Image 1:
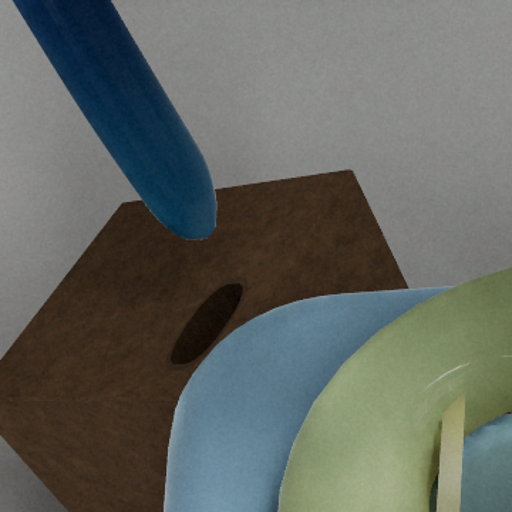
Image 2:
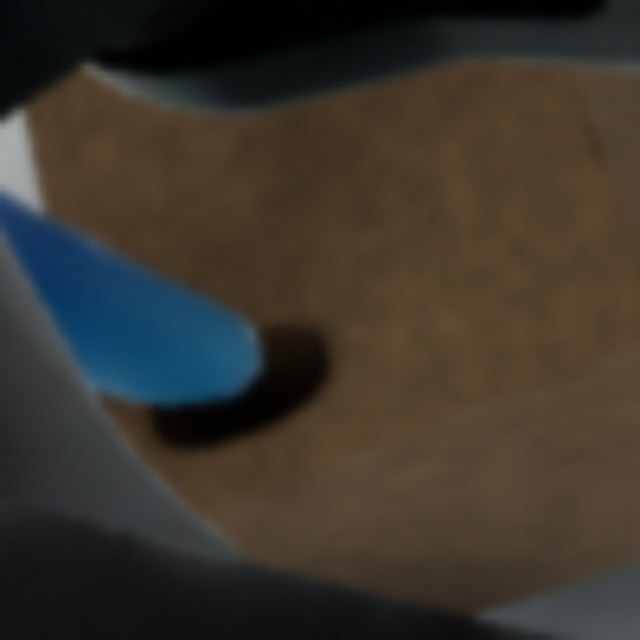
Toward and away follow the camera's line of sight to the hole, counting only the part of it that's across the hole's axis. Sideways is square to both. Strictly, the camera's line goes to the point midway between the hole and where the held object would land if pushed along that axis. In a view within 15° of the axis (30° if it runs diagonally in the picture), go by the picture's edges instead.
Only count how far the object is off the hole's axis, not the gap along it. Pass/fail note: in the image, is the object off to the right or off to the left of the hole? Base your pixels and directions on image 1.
Off to the right

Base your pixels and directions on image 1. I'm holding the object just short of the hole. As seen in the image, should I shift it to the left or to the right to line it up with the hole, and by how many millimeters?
To the left, 6 mm

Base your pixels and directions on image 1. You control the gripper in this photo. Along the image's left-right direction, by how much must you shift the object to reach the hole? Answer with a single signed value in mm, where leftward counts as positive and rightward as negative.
+6 mm
